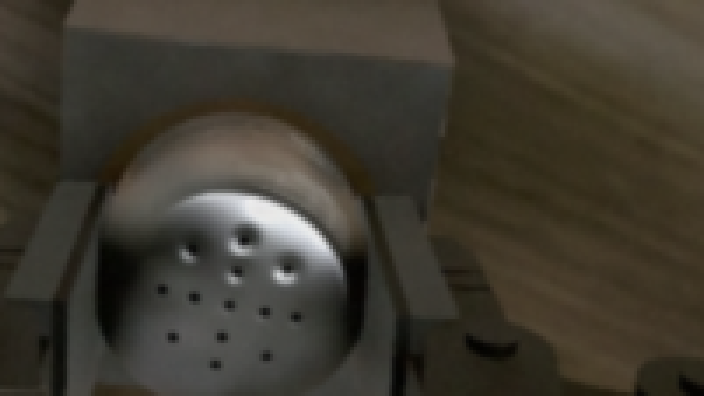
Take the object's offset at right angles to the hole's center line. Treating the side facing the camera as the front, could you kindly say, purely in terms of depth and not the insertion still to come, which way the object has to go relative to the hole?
Toward the back
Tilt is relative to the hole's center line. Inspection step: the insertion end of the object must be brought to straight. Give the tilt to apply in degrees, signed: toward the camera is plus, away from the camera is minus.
10°
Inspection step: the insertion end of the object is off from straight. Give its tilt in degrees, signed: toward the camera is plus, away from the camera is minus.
-10°
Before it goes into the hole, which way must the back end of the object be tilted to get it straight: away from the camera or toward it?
The back end must be tilted 10° away from the camera.
